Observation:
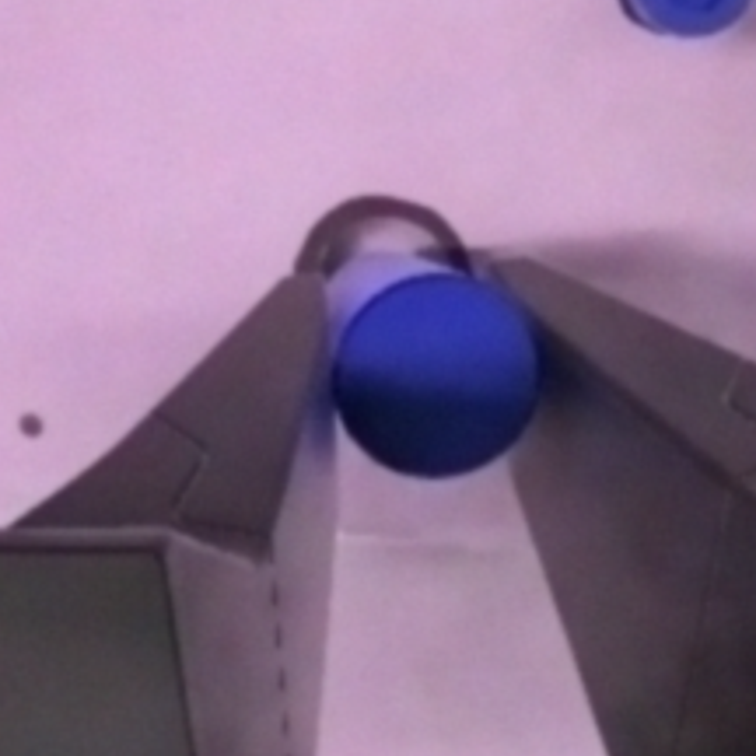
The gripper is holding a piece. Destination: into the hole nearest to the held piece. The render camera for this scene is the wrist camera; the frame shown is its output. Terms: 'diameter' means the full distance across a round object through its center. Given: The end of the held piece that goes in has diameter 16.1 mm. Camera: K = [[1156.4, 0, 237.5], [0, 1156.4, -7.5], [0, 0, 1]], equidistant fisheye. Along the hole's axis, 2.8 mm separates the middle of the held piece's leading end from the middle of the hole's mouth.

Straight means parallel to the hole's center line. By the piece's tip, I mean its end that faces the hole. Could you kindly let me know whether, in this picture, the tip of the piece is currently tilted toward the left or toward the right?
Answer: The tip is tilted toward the left.
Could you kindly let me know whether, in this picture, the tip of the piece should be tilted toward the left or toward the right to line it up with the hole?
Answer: The tip should be tilted toward the right.
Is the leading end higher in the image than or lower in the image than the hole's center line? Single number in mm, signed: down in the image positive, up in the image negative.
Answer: +3.1
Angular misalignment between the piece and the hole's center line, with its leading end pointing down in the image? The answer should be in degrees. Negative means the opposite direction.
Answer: +9
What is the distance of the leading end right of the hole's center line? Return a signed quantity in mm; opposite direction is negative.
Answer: +0.6
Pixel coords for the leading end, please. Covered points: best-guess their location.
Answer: (385, 317)
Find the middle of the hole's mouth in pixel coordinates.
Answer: (383, 286)
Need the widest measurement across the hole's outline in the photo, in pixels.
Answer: 143
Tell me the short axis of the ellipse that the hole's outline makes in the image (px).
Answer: 138
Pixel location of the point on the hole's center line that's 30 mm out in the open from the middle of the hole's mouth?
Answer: (352, 355)
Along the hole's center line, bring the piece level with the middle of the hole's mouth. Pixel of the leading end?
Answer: (387, 312)
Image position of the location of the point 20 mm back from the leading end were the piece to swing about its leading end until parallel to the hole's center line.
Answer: (366, 365)
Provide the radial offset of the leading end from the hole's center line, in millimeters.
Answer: 3.2
